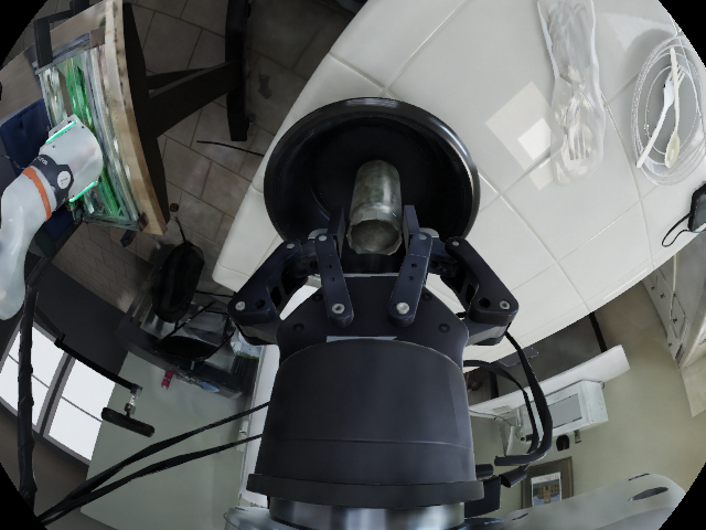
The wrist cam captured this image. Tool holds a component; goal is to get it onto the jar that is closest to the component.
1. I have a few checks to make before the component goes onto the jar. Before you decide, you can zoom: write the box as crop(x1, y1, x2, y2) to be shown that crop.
crop(310, 180, 450, 320)
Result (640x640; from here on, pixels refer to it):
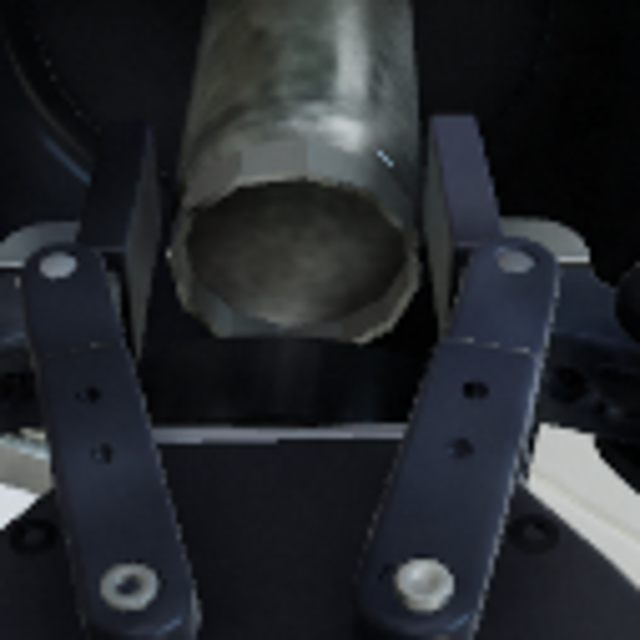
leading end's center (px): [289, 386]
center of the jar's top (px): [294, 270]
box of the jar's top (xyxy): [169, 170, 419, 358]
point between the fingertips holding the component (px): [290, 162]
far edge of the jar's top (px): [289, 358]
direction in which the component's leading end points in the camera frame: [0.07, -0.96, 0.28]
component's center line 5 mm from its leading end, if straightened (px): [287, 413]
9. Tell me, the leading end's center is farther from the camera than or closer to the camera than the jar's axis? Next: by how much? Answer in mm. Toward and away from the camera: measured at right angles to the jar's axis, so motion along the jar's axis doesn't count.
2 mm closer
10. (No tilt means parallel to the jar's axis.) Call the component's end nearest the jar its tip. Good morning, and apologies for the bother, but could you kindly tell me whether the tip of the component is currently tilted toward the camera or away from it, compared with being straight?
Toward
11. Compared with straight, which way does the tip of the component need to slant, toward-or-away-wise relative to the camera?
Away from the camera
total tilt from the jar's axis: 26°
